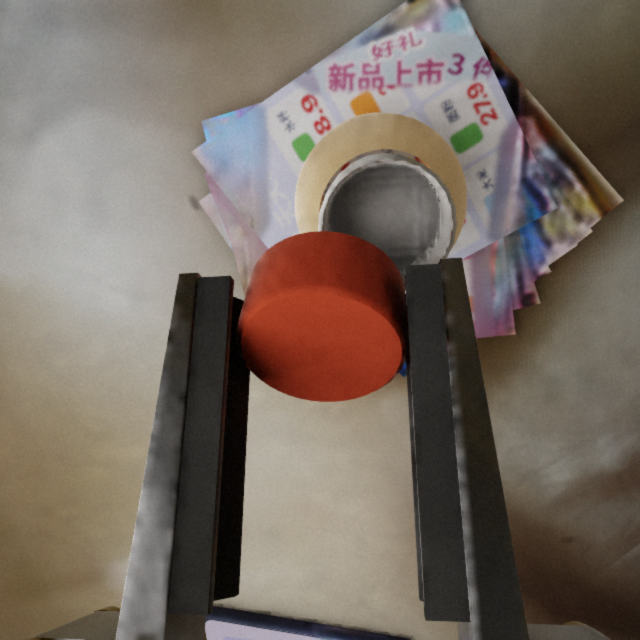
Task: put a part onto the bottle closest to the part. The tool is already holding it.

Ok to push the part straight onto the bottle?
No. Swing the part's back end 24 degrees toward the top of the picture, pivoting on its leading end. Shift the part 15.2 mm to the right and 16.3 mm toward the top of the picture. Then push it straight on.

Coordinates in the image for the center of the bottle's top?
[386, 227]

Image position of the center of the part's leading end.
[326, 295]

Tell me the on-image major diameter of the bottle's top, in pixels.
142

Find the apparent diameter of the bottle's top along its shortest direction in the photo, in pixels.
135

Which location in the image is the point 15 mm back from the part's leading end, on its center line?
[322, 338]

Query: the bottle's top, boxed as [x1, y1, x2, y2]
[318, 156, 456, 293]

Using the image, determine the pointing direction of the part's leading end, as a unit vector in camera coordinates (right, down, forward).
[0.08, -0.70, 0.71]

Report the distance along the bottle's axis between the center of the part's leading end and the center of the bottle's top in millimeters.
Hard to tell from nearly end-on: roughly 0 to 11 mm. A side view would help.

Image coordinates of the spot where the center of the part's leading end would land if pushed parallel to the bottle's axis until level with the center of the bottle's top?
[328, 286]
